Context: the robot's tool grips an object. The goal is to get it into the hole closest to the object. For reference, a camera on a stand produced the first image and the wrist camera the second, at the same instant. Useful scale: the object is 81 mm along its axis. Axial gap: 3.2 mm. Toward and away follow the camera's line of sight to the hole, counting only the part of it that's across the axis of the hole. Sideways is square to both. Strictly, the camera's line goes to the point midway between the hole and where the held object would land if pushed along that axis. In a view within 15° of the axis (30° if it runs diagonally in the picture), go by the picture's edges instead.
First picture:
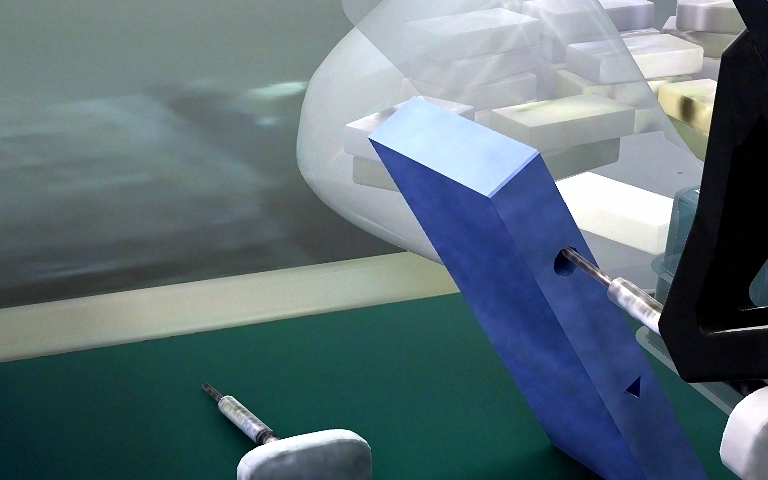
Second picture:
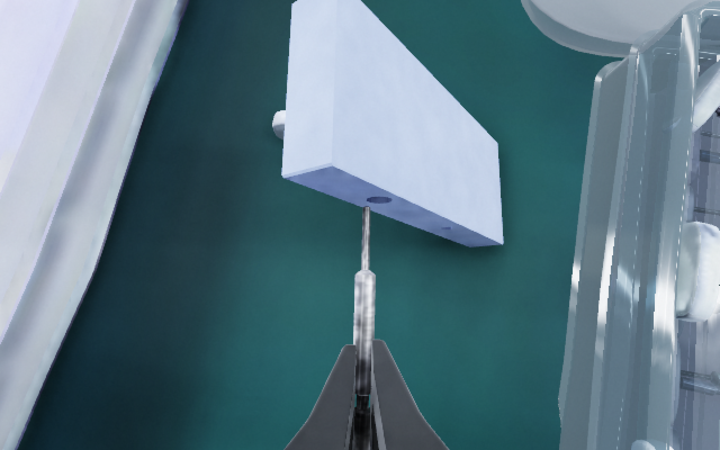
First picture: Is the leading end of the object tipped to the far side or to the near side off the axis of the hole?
near side

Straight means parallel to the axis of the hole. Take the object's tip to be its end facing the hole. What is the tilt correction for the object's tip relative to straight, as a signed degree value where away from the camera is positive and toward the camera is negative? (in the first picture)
+3°

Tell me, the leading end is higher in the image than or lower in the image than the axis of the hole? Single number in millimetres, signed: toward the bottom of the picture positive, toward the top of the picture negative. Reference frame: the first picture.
-2

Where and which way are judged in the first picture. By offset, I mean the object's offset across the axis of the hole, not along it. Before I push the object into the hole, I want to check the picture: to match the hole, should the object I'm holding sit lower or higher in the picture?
lower

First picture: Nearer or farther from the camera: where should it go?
farther

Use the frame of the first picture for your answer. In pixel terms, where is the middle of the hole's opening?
x=566, y=262

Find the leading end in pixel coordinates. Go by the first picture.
x=565, y=250

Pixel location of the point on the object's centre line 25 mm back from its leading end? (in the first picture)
x=634, y=301

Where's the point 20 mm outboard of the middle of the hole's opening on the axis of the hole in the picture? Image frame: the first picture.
x=622, y=291

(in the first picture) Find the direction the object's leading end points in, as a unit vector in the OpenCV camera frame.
[-0.52, -0.44, 0.73]

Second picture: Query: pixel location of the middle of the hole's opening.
x=379, y=200

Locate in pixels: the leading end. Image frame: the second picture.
x=366, y=206

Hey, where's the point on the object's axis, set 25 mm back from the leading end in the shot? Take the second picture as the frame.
x=364, y=296

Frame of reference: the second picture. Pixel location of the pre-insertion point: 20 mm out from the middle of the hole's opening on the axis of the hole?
x=378, y=268

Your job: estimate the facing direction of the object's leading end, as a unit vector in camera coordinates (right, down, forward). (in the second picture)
[0.02, -1.00, 0.08]

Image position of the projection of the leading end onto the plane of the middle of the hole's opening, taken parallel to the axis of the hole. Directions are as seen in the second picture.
x=366, y=195

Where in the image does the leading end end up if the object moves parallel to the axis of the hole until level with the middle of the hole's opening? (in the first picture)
x=556, y=245

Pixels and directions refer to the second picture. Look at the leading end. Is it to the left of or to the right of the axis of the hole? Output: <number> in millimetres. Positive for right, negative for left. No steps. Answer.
-4
